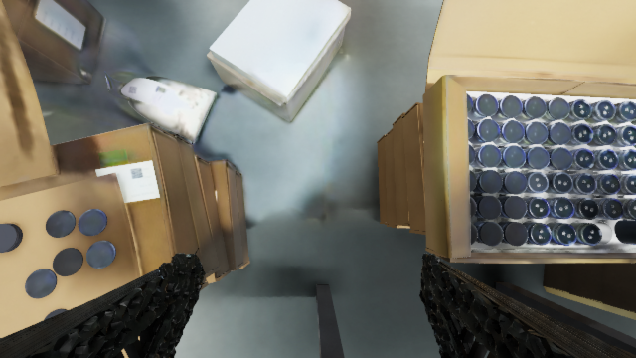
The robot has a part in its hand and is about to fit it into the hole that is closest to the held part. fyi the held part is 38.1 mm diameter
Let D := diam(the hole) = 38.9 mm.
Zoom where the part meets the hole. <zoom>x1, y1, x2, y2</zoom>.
<zoom>536, 180, 636, 280</zoom>
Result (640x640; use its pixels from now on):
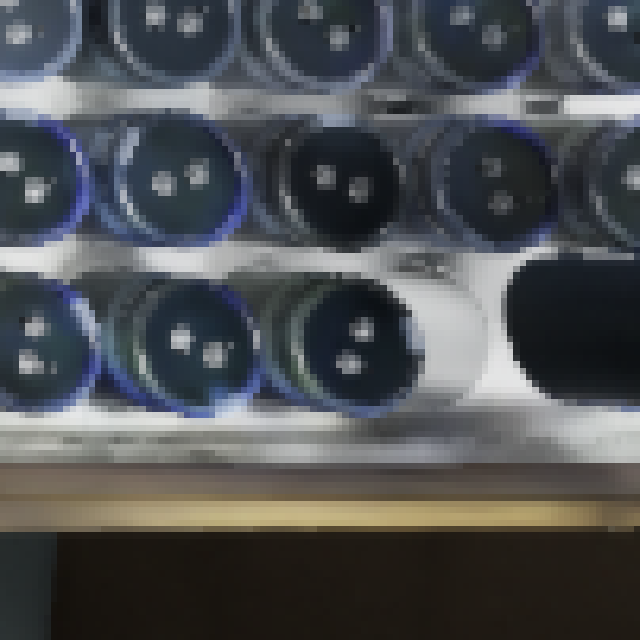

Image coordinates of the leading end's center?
(555, 326)

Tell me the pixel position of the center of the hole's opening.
(422, 336)

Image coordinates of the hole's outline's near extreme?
(355, 328)

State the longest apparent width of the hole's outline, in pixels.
145 px

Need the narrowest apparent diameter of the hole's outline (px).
129 px

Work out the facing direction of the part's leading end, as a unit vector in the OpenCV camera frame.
[-0.15, 0.16, 0.98]

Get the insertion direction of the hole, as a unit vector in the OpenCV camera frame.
[-0.03, 0.07, 1.00]

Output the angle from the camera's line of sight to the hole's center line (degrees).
53.8°

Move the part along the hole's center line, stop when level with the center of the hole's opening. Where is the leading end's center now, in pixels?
(449, 314)

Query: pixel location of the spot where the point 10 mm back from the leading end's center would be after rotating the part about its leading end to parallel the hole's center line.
(609, 332)

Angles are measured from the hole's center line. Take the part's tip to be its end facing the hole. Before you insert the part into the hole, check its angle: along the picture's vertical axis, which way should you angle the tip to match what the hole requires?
Up

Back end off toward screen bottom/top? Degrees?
Toward screen top, 5.6°

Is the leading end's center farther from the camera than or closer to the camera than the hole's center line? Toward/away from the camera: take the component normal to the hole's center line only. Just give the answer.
Farther

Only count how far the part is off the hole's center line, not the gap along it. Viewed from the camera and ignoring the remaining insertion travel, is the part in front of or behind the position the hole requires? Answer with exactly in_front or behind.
behind

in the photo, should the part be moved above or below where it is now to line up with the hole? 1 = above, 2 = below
2

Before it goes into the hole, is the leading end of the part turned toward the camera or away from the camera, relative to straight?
toward

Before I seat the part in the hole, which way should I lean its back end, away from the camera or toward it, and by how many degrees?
Toward the camera, by 6.2 degrees.
